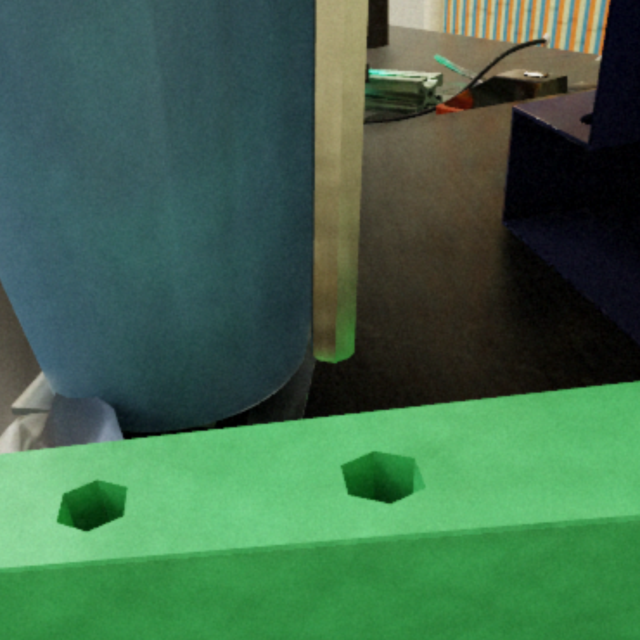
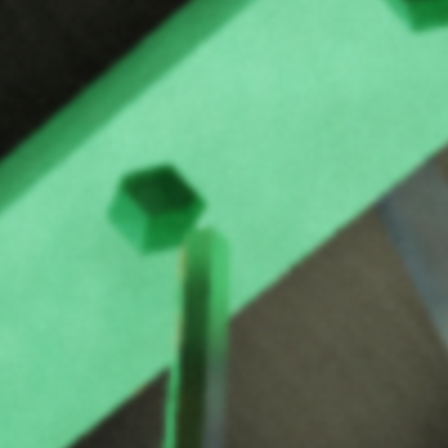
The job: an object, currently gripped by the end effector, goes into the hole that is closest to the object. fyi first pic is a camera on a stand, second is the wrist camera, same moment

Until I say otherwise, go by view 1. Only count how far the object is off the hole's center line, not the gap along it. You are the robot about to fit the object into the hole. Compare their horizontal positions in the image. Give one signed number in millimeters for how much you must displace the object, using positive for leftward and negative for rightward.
-4.7 mm

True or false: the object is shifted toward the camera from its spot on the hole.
False

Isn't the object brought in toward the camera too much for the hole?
No

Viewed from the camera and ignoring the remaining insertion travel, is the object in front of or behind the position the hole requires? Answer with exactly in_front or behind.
behind

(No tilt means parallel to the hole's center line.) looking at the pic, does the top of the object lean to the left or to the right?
right

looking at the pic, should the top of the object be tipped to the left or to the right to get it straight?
left

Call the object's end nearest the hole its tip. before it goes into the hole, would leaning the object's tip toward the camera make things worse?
yes

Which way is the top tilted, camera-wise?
Away from the camera.

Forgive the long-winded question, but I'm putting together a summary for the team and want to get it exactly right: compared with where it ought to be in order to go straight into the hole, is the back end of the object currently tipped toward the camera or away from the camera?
Away
